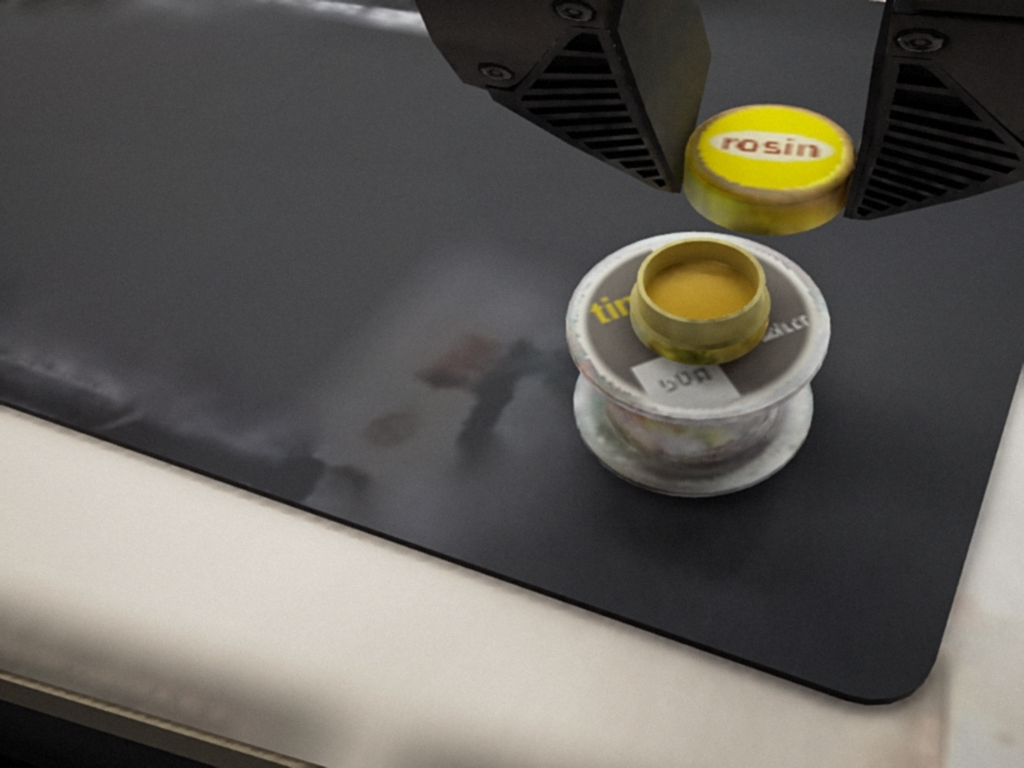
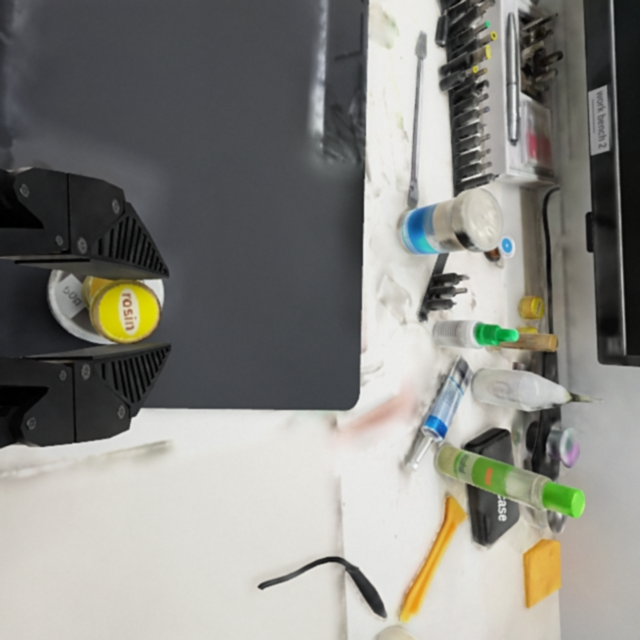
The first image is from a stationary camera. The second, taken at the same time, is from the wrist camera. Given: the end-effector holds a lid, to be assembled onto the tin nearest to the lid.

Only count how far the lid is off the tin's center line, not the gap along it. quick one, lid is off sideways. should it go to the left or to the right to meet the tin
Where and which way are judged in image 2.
to the right
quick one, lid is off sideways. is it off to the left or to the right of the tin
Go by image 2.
to the left
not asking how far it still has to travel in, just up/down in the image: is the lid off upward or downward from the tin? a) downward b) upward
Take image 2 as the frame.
a
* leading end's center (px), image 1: (765, 183)
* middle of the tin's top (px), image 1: (700, 278)
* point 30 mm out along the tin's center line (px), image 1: (707, 160)
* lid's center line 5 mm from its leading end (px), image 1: (768, 160)
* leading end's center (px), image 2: (124, 311)
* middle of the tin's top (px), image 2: (116, 291)
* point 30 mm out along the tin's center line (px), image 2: (127, 287)
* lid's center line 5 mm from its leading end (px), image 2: (127, 311)
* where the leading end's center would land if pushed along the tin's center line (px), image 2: (114, 313)
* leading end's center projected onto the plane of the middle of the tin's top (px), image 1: (753, 290)
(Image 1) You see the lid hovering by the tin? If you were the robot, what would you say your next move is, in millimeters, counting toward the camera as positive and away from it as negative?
-2.9 mm
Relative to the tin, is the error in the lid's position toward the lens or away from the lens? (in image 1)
Toward the lens
